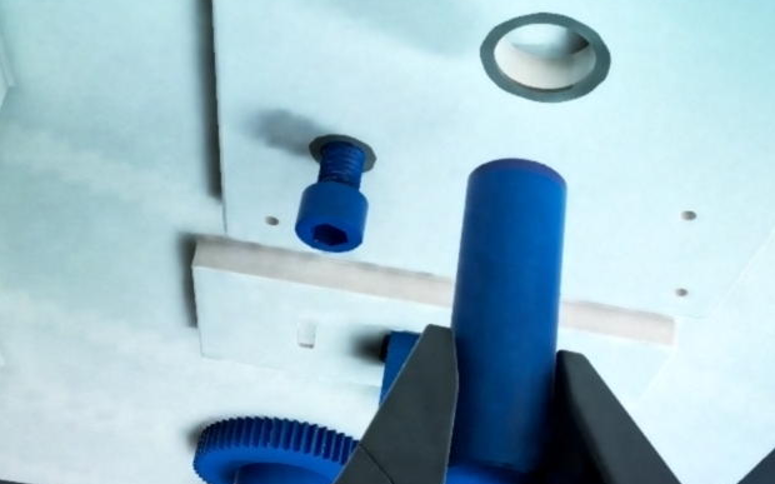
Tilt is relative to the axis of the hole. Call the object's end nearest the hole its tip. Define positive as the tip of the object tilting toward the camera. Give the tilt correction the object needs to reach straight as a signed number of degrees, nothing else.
-3
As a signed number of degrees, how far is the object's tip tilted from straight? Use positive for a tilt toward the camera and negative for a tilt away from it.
+3°
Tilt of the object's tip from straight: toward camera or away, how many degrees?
Toward, 3°
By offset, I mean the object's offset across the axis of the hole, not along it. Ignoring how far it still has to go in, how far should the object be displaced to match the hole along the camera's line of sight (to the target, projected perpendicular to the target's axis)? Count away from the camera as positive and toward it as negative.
-3.3 mm
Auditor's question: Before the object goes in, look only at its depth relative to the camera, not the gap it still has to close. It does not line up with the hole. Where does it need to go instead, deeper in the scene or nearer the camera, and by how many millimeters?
Nearer the camera, 3.3 mm
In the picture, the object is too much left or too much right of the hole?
Too much left
